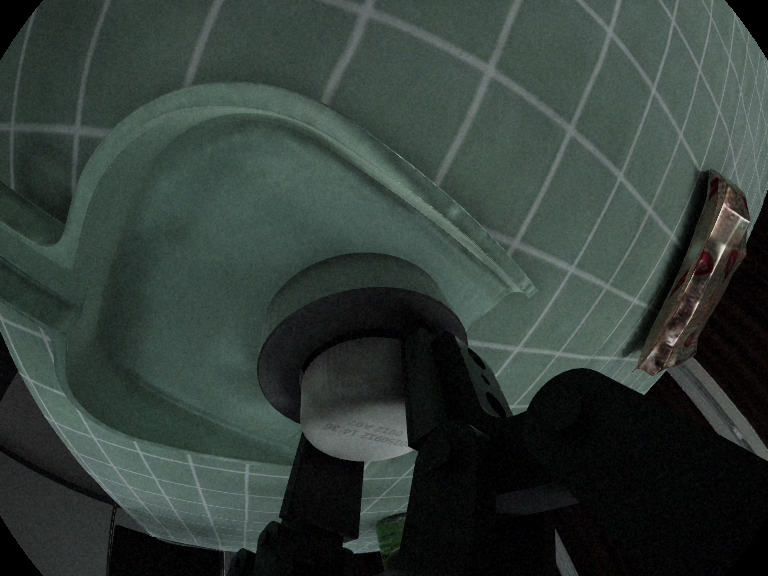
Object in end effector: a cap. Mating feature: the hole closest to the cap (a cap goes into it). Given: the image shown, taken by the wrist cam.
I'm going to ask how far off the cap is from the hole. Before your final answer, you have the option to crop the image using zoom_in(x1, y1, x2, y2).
zoom_in(260, 300, 470, 510)
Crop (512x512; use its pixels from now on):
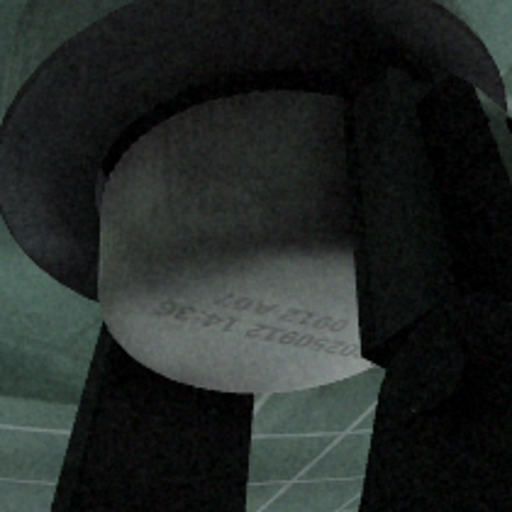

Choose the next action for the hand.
Swing the cap's tail end 3° right and 3° farther from the camera, pivoting on its leading end. Then guide it straight in.
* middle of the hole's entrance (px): [260, 193]
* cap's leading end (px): [266, 213]
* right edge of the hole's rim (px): [418, 157]
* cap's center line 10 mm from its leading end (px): [276, 275]
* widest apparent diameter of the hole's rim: 326 px
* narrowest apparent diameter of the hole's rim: 208 px
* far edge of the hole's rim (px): [280, 277]
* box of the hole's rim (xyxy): [95, 69, 418, 282]
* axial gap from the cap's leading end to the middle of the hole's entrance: 4 mm
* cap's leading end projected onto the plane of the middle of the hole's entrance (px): [261, 191]
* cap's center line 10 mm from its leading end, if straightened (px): [281, 277]
